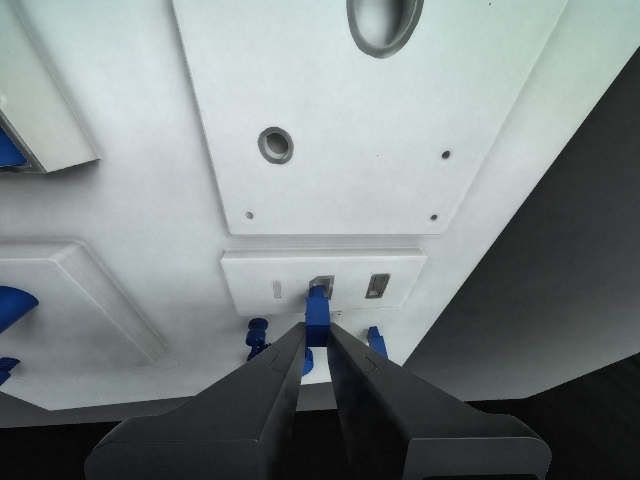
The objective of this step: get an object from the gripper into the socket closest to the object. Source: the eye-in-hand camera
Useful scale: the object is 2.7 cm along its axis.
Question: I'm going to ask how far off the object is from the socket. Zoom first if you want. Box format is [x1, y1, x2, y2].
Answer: [280, 250, 380, 350]
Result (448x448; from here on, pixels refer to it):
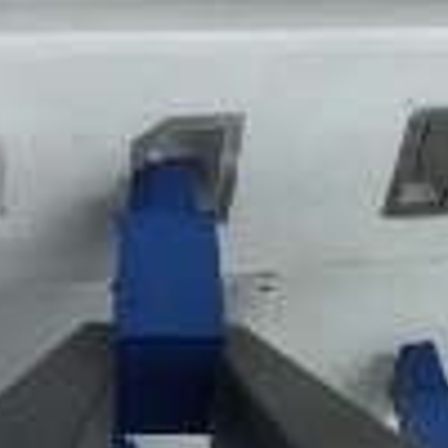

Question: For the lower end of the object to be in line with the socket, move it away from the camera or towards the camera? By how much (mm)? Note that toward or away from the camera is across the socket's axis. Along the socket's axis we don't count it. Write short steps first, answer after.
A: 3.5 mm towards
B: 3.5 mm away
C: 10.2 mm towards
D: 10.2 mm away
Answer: Leading end at (160, 203), socket at (183, 174)
Gap along the axis ≈ 1.5 mm
Pushed straight in, it lands at (159, 194)
Its miss has a component of 16.0 px away from the camera
Scale that way ≈ 4.62 px/mm
Offset = 16.0 / 4.62 = 3.5 mm
So: A

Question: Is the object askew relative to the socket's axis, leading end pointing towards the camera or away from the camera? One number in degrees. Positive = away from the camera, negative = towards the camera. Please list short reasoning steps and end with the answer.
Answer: If it were straight, the object would be seen about 52° from end-on
It's seen about 50° from end-on
Its rear end leans 52 - 50 = 2° towards the camera, so its leading end points away from the camera
So: 2

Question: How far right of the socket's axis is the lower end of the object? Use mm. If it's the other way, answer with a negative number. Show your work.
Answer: Leading end at (160, 203), socket at (183, 174)
Gap along the axis ≈ 1.5 mm
Pushed straight in, it lands at (159, 194)
Its miss has a component of 26.6 px left
Scale that way ≈ 7.09 px/mm
Offset = 26.6 / 7.09 = 3.8 mm
So: -3.8

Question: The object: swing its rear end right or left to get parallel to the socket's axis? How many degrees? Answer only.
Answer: Right, 4 degrees

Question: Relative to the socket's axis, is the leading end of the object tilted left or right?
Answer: Right
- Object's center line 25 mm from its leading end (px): (164, 374)
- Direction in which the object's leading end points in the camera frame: [-0.04, -0.55, 0.83]
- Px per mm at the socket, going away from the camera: 4.7
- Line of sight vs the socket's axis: 50 degrees
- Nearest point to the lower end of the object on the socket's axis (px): (185, 183)
